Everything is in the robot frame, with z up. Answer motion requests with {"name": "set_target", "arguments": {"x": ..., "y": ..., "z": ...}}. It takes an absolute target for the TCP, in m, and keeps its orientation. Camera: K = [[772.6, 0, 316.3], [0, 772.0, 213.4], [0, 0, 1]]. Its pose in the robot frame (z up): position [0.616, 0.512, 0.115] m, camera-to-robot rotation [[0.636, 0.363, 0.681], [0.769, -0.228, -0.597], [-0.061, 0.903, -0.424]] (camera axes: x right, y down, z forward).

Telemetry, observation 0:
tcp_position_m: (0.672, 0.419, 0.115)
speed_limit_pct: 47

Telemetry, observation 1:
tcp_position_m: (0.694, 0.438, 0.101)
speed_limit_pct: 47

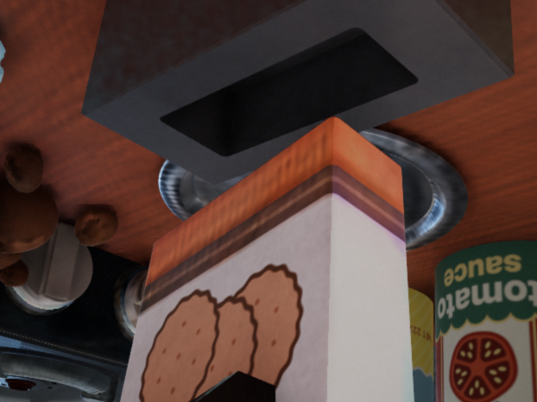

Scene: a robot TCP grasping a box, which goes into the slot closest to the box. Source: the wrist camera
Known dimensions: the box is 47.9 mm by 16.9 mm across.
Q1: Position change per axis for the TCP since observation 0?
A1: (0.022, 0.019, -0.014)
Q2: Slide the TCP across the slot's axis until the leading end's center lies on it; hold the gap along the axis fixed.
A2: {"name": "set_target", "arguments": {"x": 0.693, "y": 0.440, "z": 0.101}}
